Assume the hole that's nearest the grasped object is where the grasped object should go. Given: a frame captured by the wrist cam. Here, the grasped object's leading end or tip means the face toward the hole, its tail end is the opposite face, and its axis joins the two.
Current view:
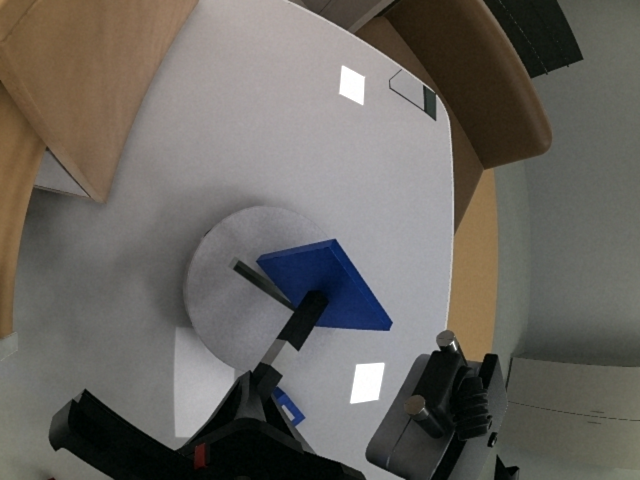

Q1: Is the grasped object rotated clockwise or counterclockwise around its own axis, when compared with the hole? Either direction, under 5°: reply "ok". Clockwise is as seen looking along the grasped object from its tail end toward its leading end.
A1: clockwise

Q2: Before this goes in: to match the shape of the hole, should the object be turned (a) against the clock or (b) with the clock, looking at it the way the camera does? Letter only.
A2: a

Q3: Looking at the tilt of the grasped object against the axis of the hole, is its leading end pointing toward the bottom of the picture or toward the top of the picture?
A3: down

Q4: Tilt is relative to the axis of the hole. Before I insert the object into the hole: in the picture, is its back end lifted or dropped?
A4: Lifted

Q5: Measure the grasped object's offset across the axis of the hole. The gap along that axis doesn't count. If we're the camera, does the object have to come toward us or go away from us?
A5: toward us

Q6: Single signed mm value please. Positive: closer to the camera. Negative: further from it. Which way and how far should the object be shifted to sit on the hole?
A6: 8.9

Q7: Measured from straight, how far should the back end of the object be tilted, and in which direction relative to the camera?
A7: 11.8°, toward the camera
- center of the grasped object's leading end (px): (288,293)
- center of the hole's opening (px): (274,291)
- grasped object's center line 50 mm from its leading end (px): (334,291)
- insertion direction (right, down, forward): [-0.52, 0.09, 0.85]
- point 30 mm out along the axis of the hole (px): (290,294)
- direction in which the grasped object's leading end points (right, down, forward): [-0.69, 0.16, 0.70]
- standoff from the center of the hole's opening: 6.9 mm
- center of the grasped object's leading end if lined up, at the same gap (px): (277,292)
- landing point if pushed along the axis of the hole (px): (284,292)
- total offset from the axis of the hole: 9.0 mm
